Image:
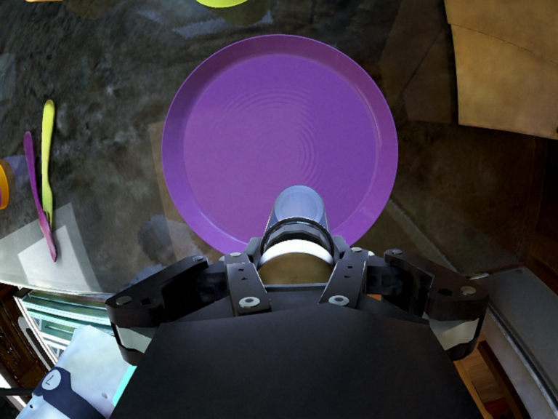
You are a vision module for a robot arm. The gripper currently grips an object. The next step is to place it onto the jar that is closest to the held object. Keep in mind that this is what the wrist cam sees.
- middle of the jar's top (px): x=296, y=261
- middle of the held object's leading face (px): x=296, y=276
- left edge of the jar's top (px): x=262, y=259
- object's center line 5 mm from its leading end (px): x=296, y=281
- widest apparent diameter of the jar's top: 68 px
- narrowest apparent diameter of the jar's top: 59 px
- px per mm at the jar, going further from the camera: 1.6
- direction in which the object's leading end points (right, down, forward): [0.06, -0.33, 0.94]
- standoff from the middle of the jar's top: 0.65 cm
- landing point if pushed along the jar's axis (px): x=296, y=269
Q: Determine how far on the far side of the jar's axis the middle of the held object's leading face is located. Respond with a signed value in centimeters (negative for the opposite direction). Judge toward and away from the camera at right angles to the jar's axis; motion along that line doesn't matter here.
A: 0.55
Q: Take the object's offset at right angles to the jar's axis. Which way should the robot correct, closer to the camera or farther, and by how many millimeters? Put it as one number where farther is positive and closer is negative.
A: -5.5 mm
